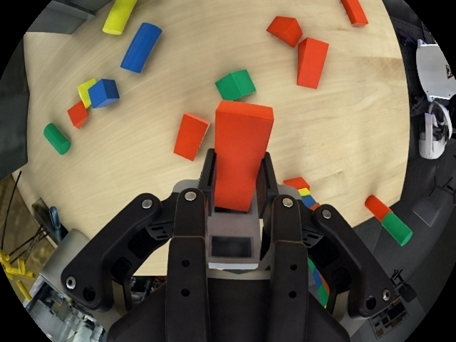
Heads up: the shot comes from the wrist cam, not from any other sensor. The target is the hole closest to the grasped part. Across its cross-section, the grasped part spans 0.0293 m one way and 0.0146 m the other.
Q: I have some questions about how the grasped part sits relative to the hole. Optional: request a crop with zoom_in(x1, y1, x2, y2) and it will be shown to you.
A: zoom_in(150, 100, 290, 240)
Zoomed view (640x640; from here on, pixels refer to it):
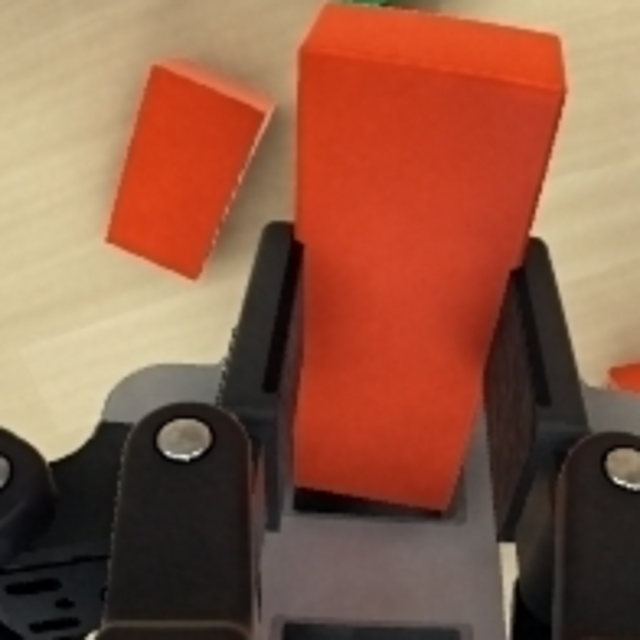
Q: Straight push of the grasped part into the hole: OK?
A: No. Twist the grasped part 8° counterclockwise, as seen from its back end. Then slide it straight in.
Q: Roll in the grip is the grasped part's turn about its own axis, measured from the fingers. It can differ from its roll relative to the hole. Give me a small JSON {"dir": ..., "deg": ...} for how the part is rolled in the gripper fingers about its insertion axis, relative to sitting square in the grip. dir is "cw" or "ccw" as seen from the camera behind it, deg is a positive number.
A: {"dir": "cw", "deg": 7}
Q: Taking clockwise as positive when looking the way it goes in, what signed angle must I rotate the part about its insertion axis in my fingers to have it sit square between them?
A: -7°
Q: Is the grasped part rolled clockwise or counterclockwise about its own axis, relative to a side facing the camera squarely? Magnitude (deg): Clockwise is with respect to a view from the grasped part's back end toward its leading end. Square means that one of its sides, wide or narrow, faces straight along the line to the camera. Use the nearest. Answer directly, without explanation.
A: 1° clockwise
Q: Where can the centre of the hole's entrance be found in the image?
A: (374, 478)
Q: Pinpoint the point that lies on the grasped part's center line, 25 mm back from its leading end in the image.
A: (387, 389)
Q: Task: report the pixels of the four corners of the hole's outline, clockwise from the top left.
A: (296, 437), (452, 446), (456, 519), (290, 511)
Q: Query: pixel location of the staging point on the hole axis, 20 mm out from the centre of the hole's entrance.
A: (385, 421)
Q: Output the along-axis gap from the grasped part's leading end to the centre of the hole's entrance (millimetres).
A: 3.4
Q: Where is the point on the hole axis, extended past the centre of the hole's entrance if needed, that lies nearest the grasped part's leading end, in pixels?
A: (376, 469)
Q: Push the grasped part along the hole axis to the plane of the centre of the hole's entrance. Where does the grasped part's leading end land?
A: (373, 477)
